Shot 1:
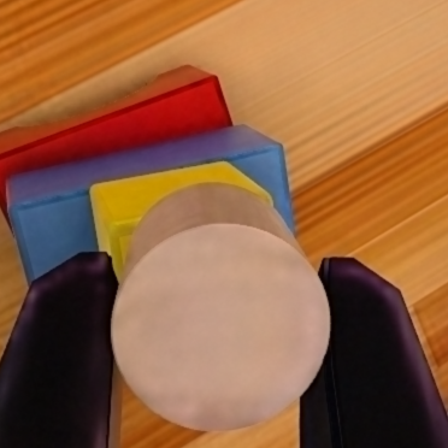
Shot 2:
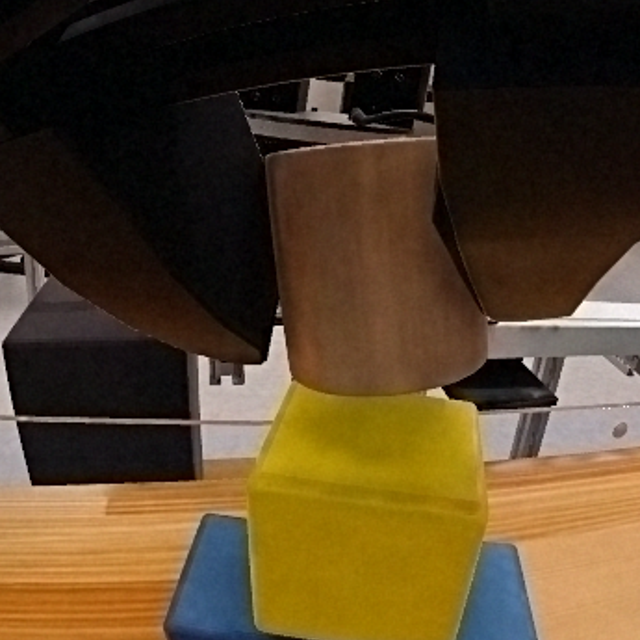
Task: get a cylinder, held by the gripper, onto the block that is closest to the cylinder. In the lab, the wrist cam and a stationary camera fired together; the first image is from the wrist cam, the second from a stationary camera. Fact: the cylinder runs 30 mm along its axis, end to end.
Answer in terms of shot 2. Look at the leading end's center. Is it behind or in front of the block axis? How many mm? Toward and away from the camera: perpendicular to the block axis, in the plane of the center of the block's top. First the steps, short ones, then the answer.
Shot 2: leading end at [388, 359], block at [377, 433]
Shot 1: leading end at [211, 264], block at [203, 285]
Let g be the gap along the axis, d the offset away from shot 2's camera, and s the offset to the right in shot 2
s ≈ 0.3 mm
In shot 2 it looks 10.6 mm out along the axis: 0.84 g + 0.54 d = 10.6
In shot 1 it looks -2.0 mm out along the axis: 0.45 g - 0.82 d + 0.36 s = -2.0
Solving: g = 8.1 mm, d = 7.0 mm
Final answer: Behind, 7.0 mm
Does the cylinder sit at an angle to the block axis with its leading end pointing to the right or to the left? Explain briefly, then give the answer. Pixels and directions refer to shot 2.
Leading end at [388, 359]
20 mm back along its center line: [377, 217]
If it were straight, that would be at [408, 221]
The difference has a component of 31.7 px to the left
At about 7.6 px/mm, that's 31.7 / 7.6 = 4.2 mm
Its back end leans asin(4.2 / 20) = 12° that way, so its leading end points to the right
Final answer: Right
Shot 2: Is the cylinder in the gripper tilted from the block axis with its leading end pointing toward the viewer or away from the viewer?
Toward
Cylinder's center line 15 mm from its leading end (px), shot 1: [216, 293]
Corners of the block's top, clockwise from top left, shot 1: [107, 227], [274, 194], [287, 336], [131, 376]
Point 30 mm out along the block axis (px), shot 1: [257, 362]
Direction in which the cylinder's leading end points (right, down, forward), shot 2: [0.05, 0.93, 0.37]
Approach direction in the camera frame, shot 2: [-0.16, 0.88, 0.45]
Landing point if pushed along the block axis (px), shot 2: [382, 408]
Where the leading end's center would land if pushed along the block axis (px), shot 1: [199, 248]
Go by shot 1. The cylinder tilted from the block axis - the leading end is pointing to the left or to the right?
Right
